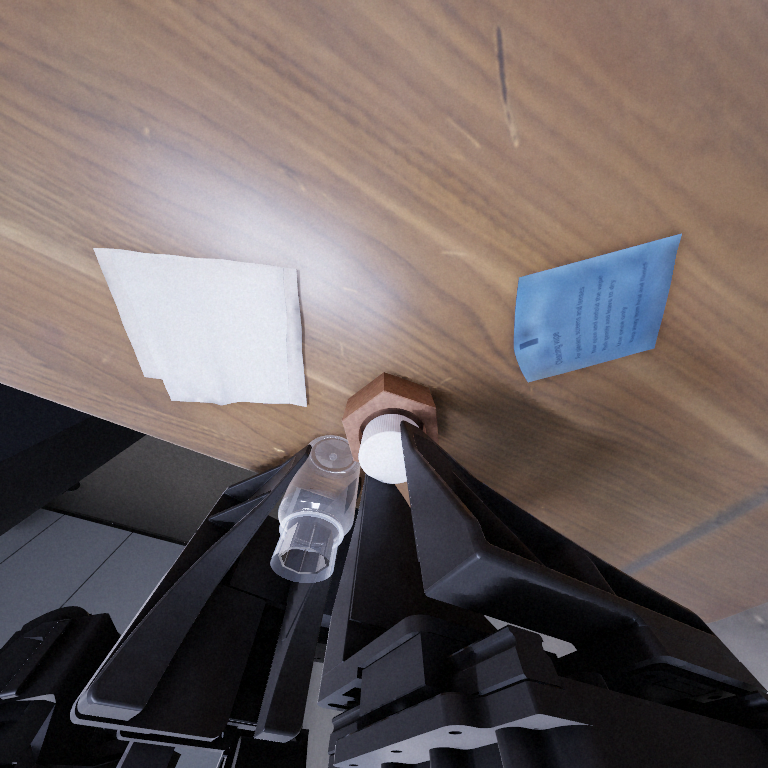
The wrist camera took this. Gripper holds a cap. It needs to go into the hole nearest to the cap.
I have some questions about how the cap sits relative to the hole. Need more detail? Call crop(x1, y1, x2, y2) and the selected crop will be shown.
crop(330, 370, 450, 490)
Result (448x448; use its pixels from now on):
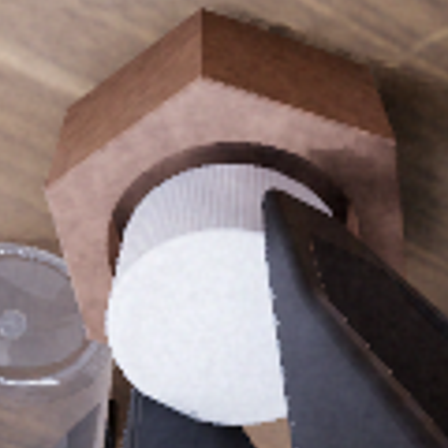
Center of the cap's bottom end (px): (233, 258)
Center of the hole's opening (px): (232, 248)
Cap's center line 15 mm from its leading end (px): (230, 321)
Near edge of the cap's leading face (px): (229, 163)
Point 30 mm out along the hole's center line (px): (239, 389)
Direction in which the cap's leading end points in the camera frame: [0.06, -0.41, 0.91]
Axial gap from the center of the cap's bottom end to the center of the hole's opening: 2.6 mm
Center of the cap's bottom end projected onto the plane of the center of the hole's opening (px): (232, 248)
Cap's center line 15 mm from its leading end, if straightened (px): (236, 324)

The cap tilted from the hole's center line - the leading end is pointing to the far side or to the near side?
Far side

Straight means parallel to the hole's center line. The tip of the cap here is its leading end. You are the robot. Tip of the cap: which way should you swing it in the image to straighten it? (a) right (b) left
b
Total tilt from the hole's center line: 4 degrees
